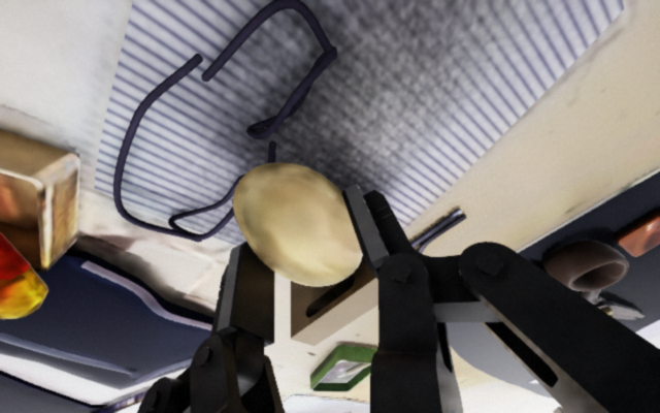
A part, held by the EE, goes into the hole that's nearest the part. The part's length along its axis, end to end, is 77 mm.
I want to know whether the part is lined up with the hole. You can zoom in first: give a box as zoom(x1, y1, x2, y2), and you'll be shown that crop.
zoom(100, 43, 470, 413)
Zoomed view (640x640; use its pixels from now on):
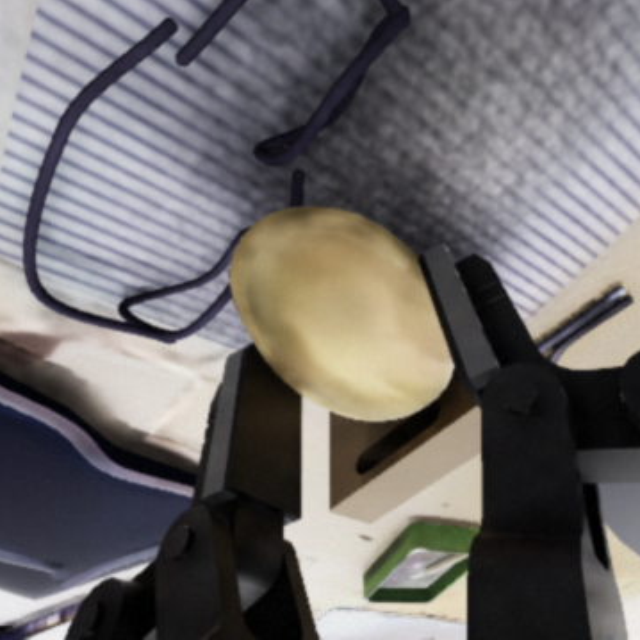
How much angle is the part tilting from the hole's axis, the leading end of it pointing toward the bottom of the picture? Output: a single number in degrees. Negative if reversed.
16
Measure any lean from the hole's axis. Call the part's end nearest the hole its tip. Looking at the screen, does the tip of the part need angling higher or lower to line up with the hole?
Higher
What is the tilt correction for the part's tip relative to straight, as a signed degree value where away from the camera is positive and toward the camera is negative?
-20°
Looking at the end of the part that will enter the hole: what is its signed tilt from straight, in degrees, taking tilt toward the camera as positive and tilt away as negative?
-20°
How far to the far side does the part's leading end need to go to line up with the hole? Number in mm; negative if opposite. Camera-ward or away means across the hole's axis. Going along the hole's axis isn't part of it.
4
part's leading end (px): [409, 410]
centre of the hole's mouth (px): [395, 439]
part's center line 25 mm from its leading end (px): [377, 365]
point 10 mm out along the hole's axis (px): [371, 428]
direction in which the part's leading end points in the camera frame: [0.36, 0.68, 0.63]
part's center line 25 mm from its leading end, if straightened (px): [346, 379]
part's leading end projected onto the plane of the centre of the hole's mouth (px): [415, 413]
